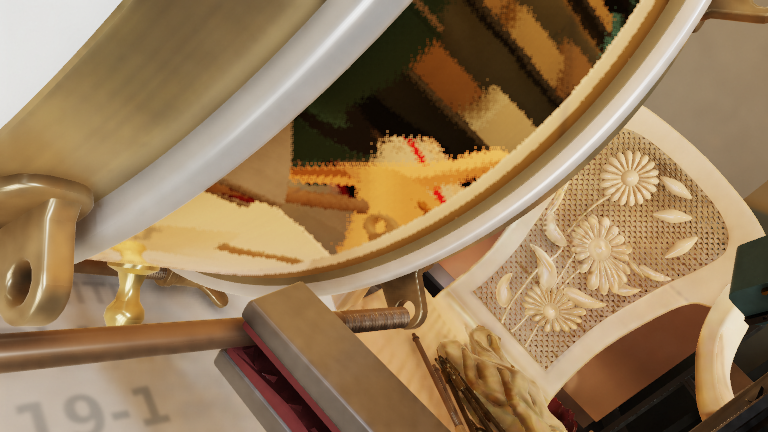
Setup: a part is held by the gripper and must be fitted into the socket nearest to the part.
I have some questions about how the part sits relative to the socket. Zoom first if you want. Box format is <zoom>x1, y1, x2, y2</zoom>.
<zoom>330, 230, 480, 380</zoom>
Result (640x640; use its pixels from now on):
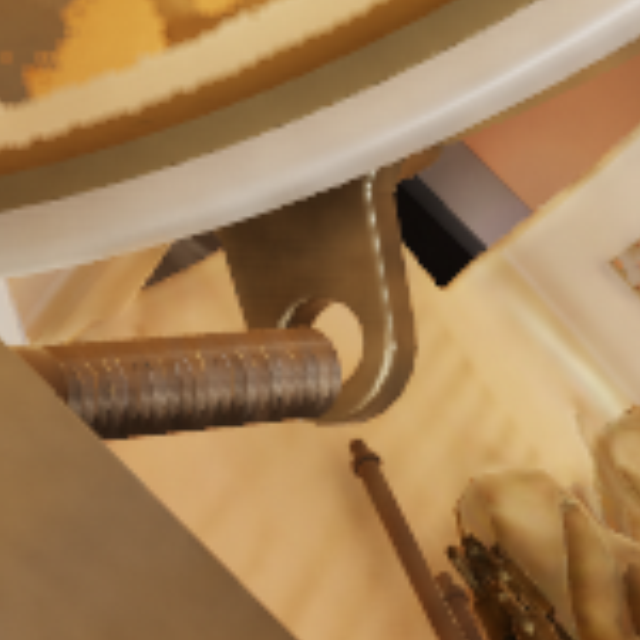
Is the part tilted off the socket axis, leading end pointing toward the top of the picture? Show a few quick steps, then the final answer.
Leading end at (314, 371)
10 mm back along its center line: (214, 380)
If it were straight, that would be at (242, 367)
The difference has a component of 15.2 px toward the bottom of the picture
At about 15.27 px/mm, that's 15.2 / 15.27 = 1.0 mm
Its tail end leans asin(1.0 / 10) = 6° that way, so its leading end points toward the top of the picture
Final answer: Yes
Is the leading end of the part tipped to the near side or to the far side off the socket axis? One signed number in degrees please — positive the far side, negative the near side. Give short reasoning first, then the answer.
If it were straight, the part would be seen about 29° from end-on
It's seen about 42° from end-on
Its tail end leans 42 - 29 = 13° to the far side, so its leading end points to the near side
Final answer: -13
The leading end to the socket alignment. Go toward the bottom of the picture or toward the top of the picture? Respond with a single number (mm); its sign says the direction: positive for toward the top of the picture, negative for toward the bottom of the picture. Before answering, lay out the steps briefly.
Leading end at (314, 371), socket at (321, 343)
Gap along the axis ≈ 12.0 mm
Pushed straight in, it lands at (392, 376)
Its miss has a component of 28.0 px toward the bottom of the picture
Scale that way ≈ 13.49 px/mm
Offset = 28.0 / 13.49 = 2.1 mm
Final answer: +2.1
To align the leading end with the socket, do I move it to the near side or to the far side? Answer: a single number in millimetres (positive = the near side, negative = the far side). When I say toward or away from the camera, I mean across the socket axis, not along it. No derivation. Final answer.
-6.1
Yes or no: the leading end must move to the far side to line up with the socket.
Yes
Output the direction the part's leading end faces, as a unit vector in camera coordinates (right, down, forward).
[0.70, 0.08, 0.71]
